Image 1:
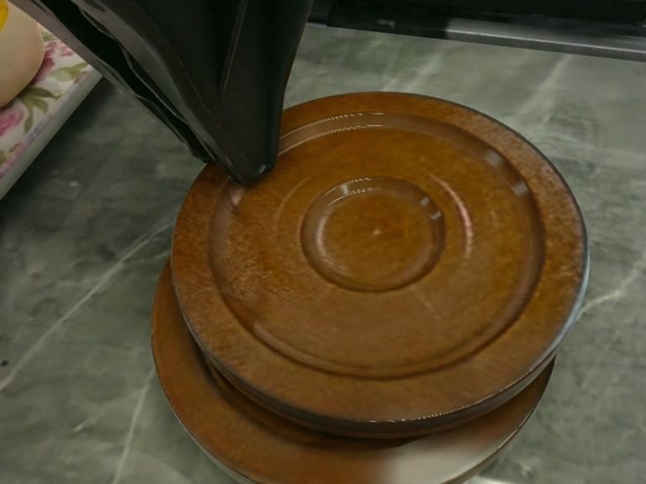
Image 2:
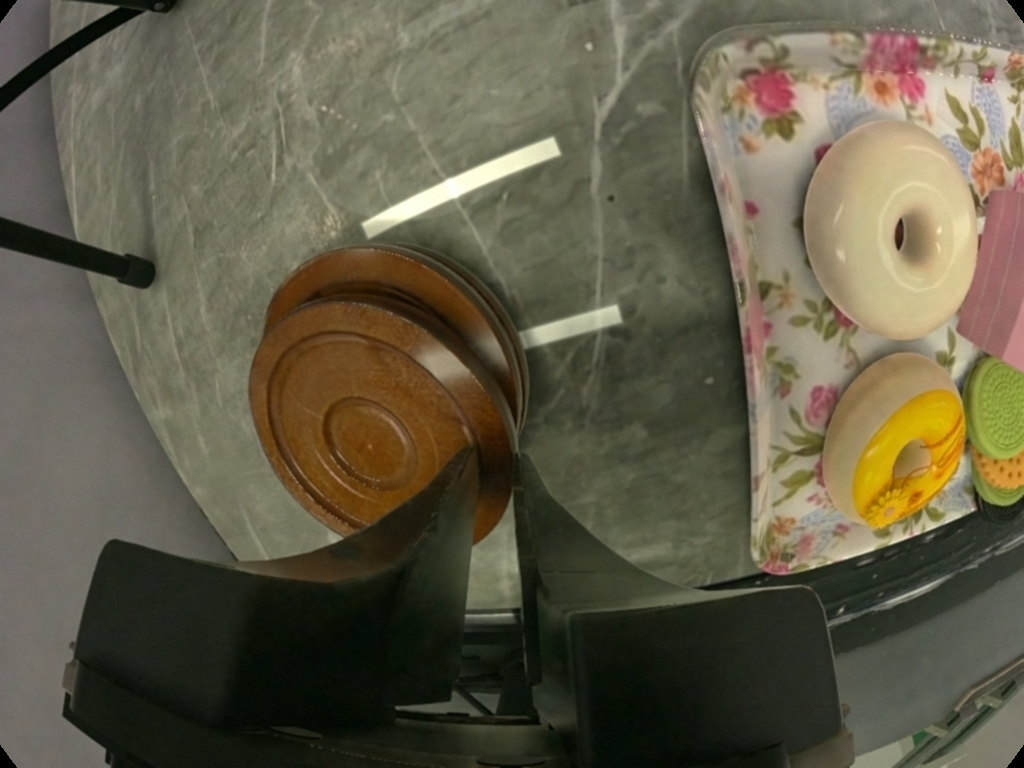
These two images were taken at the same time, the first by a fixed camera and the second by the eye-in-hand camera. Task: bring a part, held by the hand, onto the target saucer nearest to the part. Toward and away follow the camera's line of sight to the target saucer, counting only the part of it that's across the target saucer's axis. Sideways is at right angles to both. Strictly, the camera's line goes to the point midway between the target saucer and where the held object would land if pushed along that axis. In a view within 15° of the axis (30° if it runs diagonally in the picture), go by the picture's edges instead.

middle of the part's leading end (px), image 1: [374, 248]
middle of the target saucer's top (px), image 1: [350, 291]
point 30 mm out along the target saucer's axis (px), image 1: [346, 225]
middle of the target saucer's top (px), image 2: [370, 398]
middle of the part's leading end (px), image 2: [376, 435]
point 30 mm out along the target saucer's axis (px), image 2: [327, 439]
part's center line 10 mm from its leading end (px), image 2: [364, 448]
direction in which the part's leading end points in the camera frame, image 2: [0.20, -0.42, 0.89]
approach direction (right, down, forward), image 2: [0.20, -0.42, 0.89]
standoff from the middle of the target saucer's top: 2.4 mm
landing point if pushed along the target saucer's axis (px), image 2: [379, 431]
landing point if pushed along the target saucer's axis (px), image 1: [374, 253]
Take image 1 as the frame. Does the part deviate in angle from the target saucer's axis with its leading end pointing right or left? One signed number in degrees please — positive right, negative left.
0
